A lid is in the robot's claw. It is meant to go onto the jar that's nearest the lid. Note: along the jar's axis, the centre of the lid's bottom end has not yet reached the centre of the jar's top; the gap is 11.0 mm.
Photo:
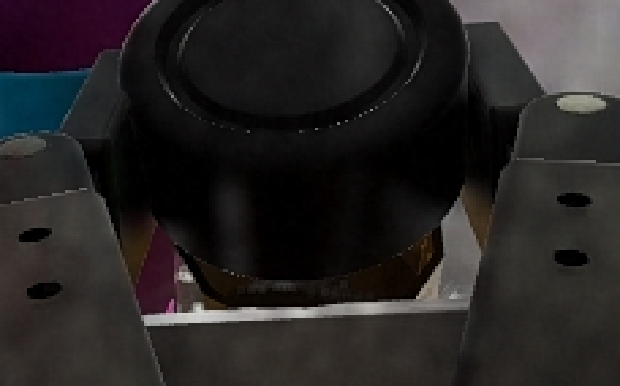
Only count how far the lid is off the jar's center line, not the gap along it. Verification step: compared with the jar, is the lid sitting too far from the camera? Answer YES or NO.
YES

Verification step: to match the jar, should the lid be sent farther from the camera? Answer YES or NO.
NO

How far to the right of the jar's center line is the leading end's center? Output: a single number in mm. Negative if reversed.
-1.0

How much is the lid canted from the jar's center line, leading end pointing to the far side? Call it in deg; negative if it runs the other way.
2

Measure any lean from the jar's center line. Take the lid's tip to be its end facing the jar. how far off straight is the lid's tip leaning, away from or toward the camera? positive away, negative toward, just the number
+2°

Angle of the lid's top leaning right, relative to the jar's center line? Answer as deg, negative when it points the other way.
-7

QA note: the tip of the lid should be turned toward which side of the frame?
Left
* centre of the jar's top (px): (307, 221)
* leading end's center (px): (303, 154)
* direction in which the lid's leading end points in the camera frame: [0.11, 0.77, 0.63]
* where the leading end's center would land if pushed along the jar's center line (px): (300, 211)
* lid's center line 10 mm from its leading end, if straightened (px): (306, 97)
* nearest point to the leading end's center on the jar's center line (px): (311, 164)
